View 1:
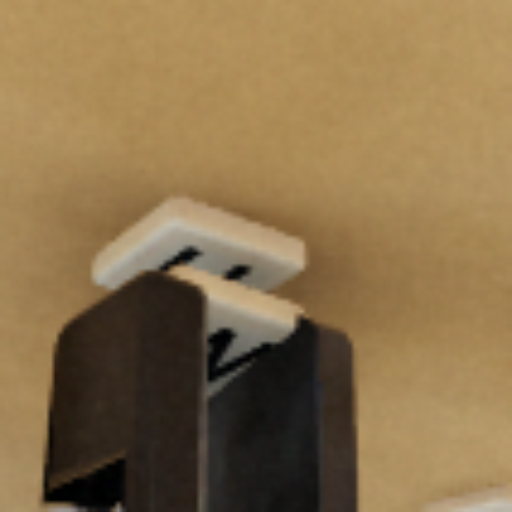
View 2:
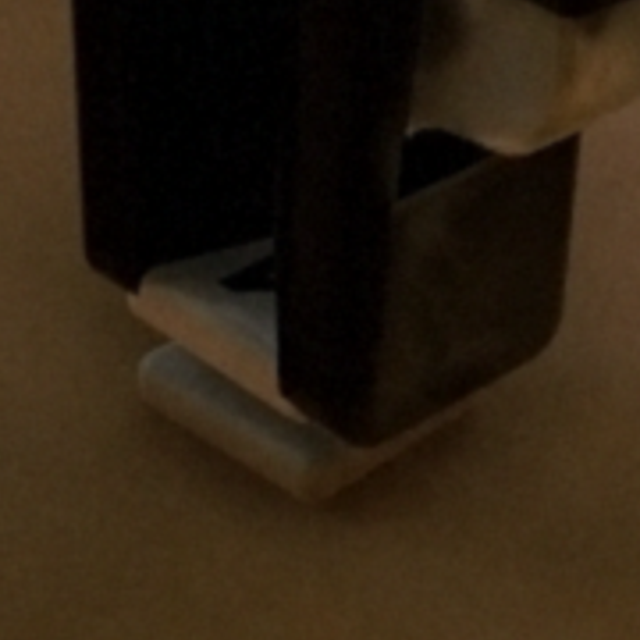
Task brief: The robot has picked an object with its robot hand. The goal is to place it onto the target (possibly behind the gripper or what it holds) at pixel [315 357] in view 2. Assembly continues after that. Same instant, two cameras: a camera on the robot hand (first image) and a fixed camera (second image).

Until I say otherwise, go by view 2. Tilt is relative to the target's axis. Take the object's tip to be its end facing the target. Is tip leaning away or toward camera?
toward

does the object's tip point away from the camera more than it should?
no

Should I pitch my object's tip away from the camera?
Yes.

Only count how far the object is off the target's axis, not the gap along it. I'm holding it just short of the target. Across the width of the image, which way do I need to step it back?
To the right.

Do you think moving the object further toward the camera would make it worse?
Yes

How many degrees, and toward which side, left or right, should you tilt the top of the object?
9 degrees, left

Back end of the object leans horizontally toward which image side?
Right
